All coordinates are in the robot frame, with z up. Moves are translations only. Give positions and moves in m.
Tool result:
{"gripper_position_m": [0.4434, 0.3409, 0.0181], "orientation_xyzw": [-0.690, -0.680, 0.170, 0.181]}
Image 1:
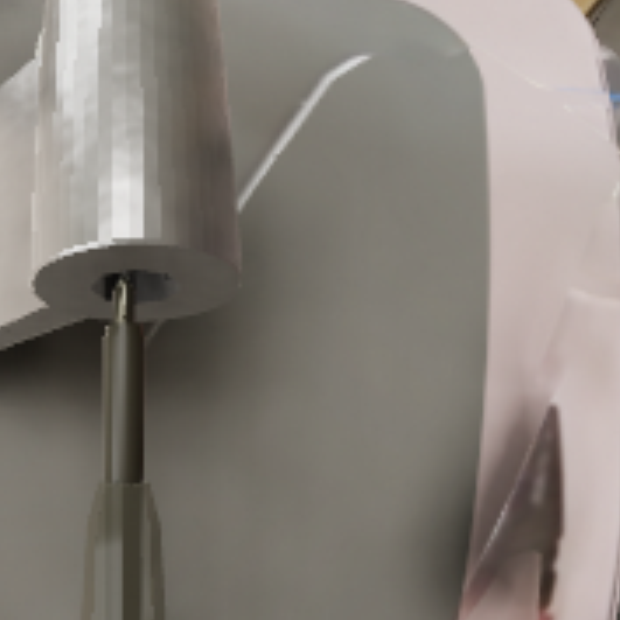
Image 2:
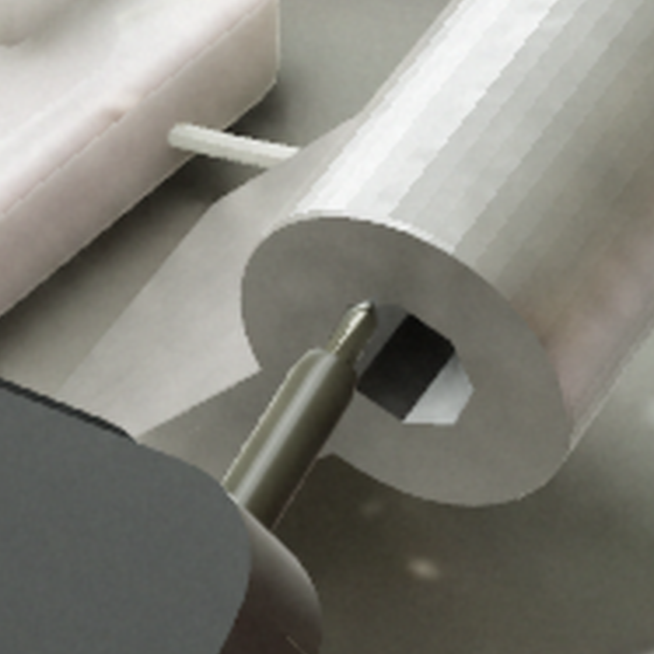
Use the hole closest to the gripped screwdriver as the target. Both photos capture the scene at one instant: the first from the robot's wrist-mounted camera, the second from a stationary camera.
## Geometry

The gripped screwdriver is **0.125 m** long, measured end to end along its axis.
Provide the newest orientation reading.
[-0.690, -0.680, 0.170, 0.181]
